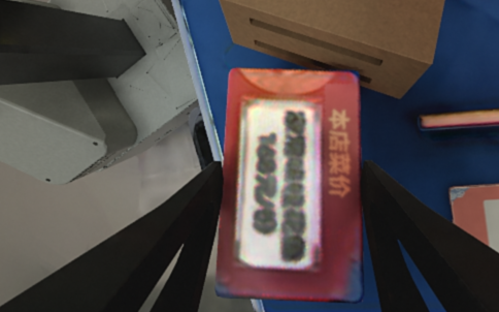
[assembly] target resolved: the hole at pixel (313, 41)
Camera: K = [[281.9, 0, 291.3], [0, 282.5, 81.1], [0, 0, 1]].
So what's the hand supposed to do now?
Tilt the held object's rear end 22° left and 13° towards the camera, pivoting on its leading end. Shift the held object 2.8 mm right and 7.7 mm towards the camera. Then guide it straight in.
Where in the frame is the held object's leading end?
(294, 69)
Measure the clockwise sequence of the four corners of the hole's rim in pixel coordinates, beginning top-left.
(249, 17), (383, 60), (379, 66), (250, 24)
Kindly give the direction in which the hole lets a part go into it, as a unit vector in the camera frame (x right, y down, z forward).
[0.36, -0.84, 0.41]
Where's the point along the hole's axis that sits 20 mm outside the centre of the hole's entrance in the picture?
(296, 81)
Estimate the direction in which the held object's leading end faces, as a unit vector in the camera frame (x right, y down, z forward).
[0.02, -0.98, 0.18]
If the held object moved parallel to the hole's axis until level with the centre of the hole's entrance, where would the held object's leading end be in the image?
(303, 47)
